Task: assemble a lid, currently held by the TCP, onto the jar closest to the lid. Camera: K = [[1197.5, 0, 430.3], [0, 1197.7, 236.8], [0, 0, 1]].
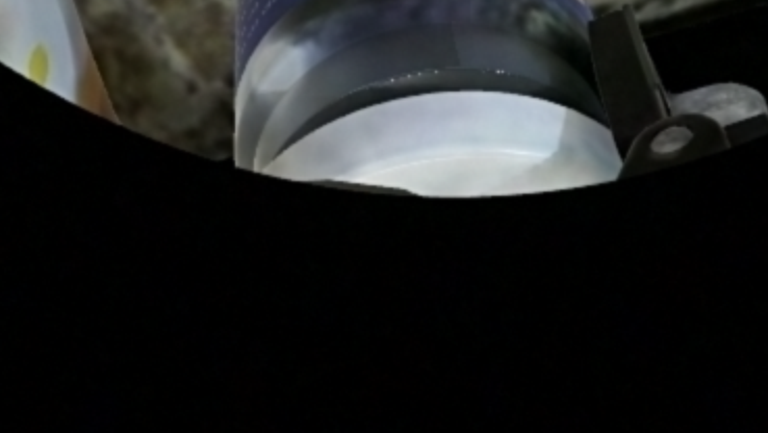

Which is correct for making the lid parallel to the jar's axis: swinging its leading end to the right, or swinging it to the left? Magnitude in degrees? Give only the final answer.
0.8° left
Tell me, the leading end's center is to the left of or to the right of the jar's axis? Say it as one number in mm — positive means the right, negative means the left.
0
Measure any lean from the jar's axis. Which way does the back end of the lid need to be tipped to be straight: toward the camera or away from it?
The back end needs to be tipped toward the camera.
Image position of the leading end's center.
(445,254)
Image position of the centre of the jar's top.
(442,223)
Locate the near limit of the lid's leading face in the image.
(416,92)
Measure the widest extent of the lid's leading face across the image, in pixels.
435
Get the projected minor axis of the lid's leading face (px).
287
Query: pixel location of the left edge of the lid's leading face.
(232,290)
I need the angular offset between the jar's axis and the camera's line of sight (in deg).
43.0
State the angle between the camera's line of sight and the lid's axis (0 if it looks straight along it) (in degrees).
48.8
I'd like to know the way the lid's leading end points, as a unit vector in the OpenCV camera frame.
[-0.11, -0.73, 0.67]
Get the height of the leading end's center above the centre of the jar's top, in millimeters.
6
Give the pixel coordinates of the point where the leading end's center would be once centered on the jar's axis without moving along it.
(447,251)
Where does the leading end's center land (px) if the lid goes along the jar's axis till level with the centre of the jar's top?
(441,226)
